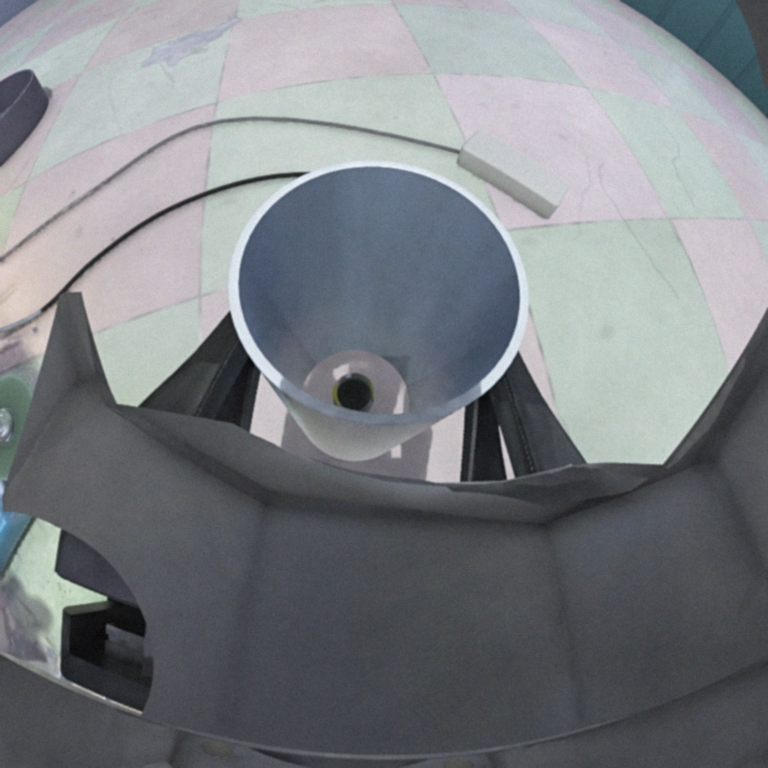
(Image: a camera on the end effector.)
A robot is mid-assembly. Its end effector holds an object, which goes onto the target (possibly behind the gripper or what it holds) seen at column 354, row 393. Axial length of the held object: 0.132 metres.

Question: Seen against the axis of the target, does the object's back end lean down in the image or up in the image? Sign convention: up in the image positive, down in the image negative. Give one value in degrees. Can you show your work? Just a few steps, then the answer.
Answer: Leading end at (354, 402)
50 mm back along its center line: (360, 377)
If it were straight, that would be at (359, 377)
The difference has a component of 0.2 px up in the image
At about 2.49 px/mm, that's 0.2 / 2.49 = 0.1 mm
Its back end leans asin(0.1 / 50) = 0° that way
So: 0

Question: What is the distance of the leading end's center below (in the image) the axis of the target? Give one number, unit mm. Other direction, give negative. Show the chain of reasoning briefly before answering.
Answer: Leading end at (354, 402), target at (354, 393)
Gap along the axis ≈ 9.0 mm
Pushed straight on, it lands at (354, 405)
Its miss has a component of 12.4 px down in the image
Scale that way ≈ 1.83 px/mm
Offset = 12.4 / 1.83 = 6.8 mm
So: 6.8

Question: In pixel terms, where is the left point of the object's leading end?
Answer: (296, 400)

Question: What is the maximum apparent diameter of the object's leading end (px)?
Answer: 116 px

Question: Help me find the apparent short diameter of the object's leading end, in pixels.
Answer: 113 px

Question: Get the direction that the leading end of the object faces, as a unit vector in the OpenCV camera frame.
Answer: [-0.11, 0.24, 0.96]
